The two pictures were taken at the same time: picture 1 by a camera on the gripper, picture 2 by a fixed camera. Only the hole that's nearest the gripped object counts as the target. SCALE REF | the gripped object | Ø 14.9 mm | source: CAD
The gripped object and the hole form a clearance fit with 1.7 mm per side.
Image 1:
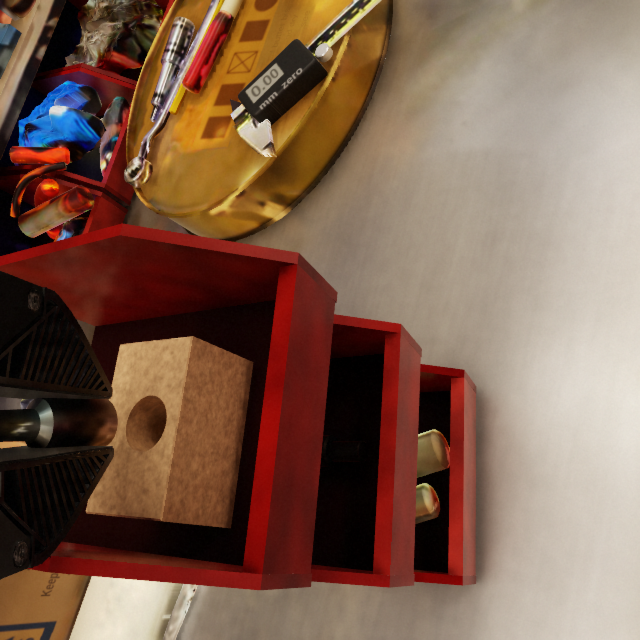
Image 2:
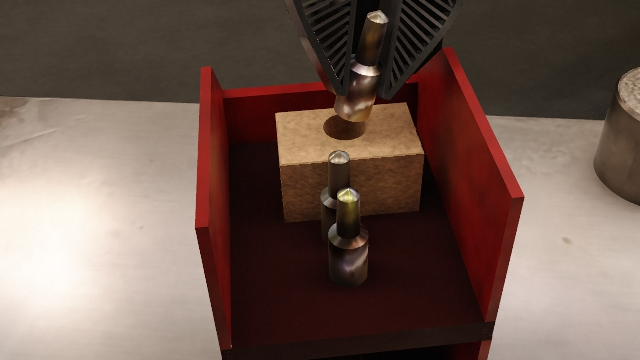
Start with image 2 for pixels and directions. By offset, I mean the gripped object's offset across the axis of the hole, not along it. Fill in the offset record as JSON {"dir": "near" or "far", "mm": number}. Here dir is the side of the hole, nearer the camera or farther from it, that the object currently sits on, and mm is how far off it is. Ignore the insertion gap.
{"dir": "near", "mm": 6}
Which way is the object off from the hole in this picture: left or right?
right
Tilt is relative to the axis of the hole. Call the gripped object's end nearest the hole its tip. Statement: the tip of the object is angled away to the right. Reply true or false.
false
